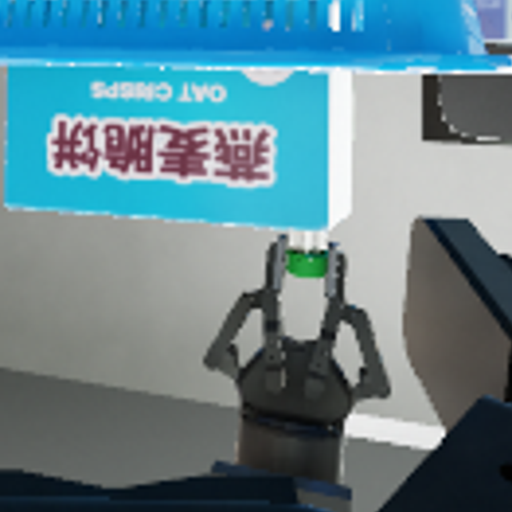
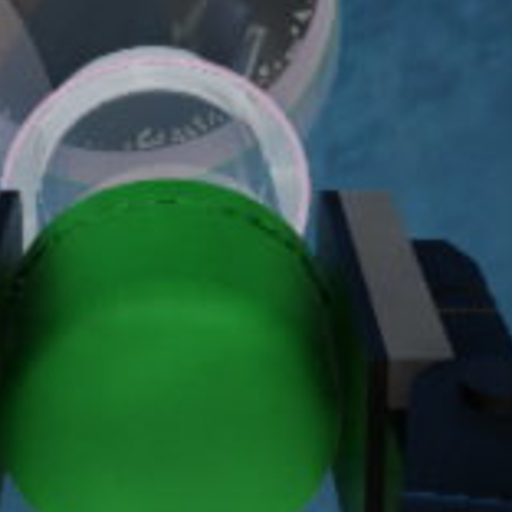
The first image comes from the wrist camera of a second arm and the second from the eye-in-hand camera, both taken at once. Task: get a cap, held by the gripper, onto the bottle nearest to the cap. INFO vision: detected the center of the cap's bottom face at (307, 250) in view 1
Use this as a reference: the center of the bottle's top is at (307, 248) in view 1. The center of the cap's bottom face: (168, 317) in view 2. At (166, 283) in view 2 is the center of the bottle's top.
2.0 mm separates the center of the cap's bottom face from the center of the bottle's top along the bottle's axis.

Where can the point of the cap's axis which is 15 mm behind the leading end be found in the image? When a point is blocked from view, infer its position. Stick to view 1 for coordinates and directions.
(306, 270)

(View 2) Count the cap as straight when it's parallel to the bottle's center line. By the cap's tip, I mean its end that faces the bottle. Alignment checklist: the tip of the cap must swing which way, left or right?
left

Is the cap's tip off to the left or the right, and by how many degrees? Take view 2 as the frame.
The right, 4°

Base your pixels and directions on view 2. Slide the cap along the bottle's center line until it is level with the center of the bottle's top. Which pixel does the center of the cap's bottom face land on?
(166, 305)

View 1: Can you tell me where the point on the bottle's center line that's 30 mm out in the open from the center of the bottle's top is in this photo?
(307, 290)

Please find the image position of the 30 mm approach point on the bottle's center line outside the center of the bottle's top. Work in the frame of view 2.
(192, 485)

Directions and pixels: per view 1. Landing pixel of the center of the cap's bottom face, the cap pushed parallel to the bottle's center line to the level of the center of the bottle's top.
(307, 247)

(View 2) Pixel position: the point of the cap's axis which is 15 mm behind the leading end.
(168, 424)

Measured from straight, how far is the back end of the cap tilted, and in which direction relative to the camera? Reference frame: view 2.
4°, away from the camera

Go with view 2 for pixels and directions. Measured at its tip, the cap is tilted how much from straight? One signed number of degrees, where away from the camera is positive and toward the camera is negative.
-4°

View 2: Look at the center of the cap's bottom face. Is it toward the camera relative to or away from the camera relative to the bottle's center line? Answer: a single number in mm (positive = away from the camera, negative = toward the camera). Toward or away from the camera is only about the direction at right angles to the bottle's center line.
2.4

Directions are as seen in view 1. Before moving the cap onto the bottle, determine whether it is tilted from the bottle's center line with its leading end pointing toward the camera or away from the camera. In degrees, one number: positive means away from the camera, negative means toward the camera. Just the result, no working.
-5
